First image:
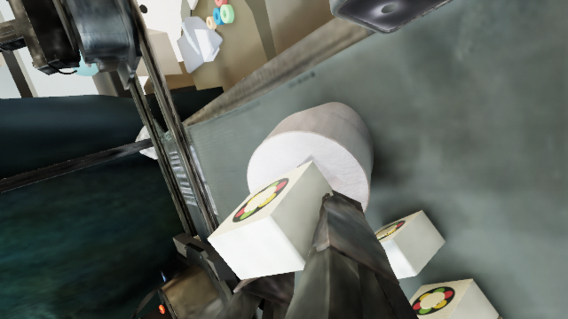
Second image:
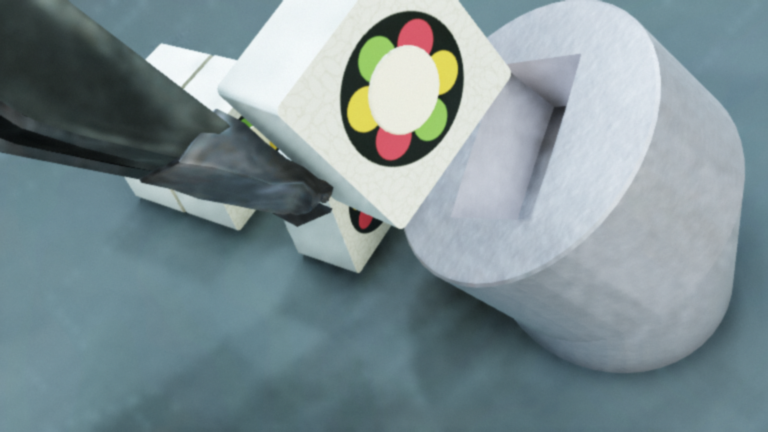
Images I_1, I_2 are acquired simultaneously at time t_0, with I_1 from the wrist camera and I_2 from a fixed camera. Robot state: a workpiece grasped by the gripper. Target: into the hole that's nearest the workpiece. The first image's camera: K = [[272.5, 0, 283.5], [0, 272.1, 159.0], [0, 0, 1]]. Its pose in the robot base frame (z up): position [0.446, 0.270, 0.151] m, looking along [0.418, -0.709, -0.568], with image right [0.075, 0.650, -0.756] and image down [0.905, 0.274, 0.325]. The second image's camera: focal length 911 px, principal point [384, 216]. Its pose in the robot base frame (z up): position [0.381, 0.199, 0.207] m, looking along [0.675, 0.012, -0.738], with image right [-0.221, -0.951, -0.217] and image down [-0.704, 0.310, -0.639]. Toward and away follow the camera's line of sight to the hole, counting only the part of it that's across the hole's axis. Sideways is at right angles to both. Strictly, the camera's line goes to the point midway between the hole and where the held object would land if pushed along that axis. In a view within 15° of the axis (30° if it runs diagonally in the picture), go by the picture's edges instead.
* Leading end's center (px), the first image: [295, 193]
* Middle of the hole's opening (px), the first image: [304, 189]
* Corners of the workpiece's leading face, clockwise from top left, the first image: [256, 187], [313, 159], [342, 200], [281, 221]
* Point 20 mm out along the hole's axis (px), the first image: [295, 209]
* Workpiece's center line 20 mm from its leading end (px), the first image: [274, 221]
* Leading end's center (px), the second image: [423, 139]
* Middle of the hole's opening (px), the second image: [514, 137]
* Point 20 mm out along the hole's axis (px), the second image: [459, 96]
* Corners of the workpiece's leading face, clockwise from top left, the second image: [442, 58], [513, 73], [401, 232], [338, 203]
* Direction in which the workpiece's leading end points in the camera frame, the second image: [0.57, 0.53, 0.63]
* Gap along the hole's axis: 33.4 mm
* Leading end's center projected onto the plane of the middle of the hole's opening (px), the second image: [524, 208]
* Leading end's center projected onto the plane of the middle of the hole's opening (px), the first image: [311, 160]

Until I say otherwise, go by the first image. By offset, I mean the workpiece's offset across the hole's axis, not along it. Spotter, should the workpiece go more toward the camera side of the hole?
No

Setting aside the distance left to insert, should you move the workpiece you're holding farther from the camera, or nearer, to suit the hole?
Farther

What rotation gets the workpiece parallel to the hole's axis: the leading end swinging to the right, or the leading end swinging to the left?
Left

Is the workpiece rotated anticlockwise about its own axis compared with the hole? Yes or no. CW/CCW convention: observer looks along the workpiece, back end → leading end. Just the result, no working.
No

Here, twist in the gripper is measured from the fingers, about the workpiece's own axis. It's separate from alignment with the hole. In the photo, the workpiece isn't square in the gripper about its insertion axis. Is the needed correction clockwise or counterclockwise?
Counterclockwise

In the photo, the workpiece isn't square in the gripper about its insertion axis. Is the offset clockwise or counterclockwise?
Clockwise

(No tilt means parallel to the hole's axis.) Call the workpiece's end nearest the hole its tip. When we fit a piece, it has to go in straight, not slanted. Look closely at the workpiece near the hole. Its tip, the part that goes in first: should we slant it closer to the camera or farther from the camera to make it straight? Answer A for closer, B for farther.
B

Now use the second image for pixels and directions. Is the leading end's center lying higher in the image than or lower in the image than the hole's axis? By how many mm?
11.8 mm lower

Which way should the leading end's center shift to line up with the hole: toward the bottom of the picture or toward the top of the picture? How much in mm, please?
11.8 mm up
